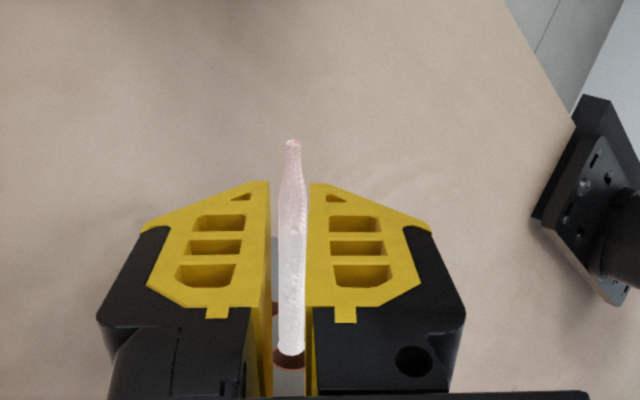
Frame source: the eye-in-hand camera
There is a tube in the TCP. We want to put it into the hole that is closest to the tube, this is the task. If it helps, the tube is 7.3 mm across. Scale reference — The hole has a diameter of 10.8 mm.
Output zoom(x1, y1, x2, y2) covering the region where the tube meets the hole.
zoom(170, 200, 370, 400)
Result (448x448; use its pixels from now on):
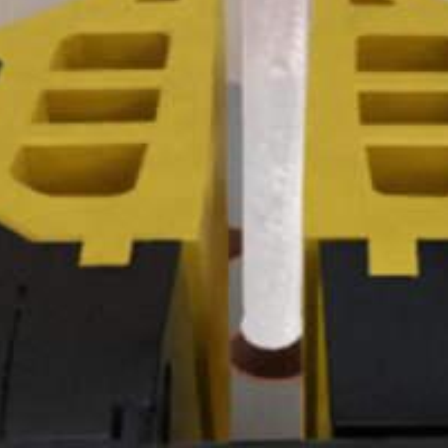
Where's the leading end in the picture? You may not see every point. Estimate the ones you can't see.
x=272, y=327
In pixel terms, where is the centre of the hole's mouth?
x=270, y=353
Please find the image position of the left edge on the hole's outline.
x=225, y=349
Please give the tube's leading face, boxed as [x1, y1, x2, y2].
[241, 305, 302, 348]
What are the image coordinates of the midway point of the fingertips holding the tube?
x=268, y=8
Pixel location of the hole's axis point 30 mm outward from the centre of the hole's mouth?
x=292, y=134
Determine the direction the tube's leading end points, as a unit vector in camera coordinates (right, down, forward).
[-0.03, 0.84, 0.54]
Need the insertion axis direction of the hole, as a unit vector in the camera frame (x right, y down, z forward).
[-0.10, 0.93, 0.37]
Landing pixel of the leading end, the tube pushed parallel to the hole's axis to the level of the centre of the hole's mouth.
x=268, y=362
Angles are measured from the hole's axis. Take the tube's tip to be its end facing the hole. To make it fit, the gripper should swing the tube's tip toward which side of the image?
Left
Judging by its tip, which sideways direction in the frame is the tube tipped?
Right
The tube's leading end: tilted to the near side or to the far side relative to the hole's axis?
far side
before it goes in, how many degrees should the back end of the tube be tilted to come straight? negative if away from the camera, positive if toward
-11°
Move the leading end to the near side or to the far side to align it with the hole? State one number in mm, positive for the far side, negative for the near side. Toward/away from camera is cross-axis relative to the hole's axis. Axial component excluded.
+2
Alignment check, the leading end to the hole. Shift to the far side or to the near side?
far side
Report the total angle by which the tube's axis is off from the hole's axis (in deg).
12 deg
